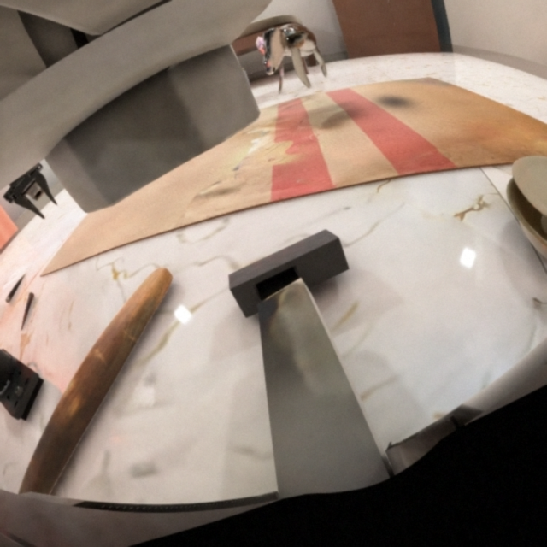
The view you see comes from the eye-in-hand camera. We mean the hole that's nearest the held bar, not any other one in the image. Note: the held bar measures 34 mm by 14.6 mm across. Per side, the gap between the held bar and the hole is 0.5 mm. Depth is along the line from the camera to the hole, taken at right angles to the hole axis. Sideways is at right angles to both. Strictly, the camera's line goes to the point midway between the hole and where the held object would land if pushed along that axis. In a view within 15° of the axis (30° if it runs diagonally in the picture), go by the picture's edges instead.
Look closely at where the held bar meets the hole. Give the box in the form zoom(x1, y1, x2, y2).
zoom(190, 240, 440, 490)
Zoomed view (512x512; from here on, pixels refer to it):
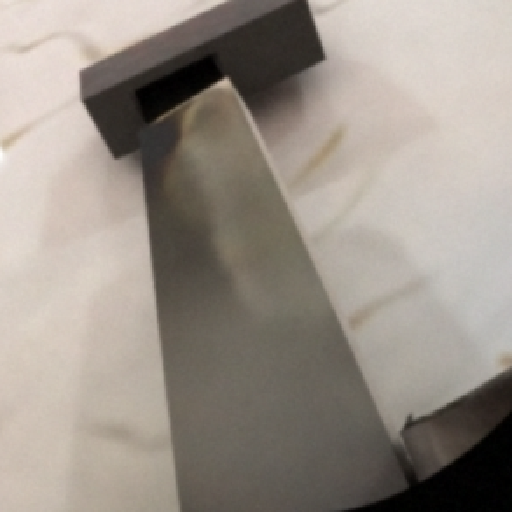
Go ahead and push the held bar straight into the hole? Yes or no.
No. Swing the held bar's rear end 4° right, pivoting on its leading end. Roll it 9° clockwise, as seen from its rear end. Shift the held bar 1 mm right. Then guide it straight in.
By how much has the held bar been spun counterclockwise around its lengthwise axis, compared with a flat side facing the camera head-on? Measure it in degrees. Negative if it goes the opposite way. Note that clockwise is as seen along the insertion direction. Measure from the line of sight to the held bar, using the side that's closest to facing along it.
17
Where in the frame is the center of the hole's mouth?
[181, 90]
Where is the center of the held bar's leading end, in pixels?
[193, 120]
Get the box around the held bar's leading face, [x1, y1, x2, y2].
[137, 76, 248, 161]
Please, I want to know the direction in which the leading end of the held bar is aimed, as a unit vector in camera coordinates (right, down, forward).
[-0.10, -0.38, 0.92]
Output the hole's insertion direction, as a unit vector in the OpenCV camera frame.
[-0.17, -0.36, 0.92]
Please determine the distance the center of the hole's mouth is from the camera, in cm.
20.7 cm
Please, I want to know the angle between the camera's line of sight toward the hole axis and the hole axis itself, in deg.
26°
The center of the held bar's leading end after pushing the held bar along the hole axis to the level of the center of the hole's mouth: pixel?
[179, 91]
